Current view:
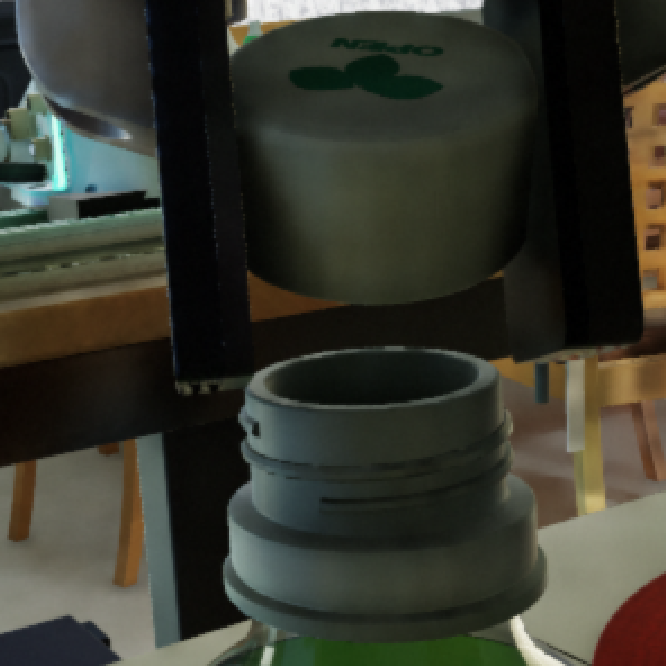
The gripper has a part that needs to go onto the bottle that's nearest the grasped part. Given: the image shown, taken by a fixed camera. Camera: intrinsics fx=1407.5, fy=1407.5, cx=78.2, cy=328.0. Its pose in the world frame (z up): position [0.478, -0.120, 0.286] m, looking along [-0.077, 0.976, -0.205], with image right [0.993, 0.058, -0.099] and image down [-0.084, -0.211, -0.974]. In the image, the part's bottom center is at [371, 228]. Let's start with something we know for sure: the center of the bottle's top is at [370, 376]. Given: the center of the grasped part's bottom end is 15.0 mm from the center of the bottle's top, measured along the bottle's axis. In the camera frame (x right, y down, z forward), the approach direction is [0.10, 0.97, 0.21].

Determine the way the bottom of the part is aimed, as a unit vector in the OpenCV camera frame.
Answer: [0.11, 0.83, 0.55]
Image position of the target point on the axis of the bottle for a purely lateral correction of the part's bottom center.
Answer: [362, 229]
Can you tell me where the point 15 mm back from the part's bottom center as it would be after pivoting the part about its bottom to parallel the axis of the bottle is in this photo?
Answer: [363, 74]
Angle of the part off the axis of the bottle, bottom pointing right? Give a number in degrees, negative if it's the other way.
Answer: -3
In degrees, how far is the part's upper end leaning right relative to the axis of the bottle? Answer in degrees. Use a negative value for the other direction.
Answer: 3
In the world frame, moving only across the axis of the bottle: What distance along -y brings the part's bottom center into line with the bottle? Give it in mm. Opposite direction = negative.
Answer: 0
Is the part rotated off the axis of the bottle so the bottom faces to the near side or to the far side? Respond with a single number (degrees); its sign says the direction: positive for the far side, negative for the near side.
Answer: 22
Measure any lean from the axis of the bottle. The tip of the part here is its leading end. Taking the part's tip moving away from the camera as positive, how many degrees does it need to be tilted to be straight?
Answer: -22°
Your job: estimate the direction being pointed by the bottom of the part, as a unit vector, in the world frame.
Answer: [-0.01, 0.37, -0.93]
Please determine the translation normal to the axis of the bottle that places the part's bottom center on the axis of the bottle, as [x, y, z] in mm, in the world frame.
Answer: [-1.0, -0.2, 0.0]
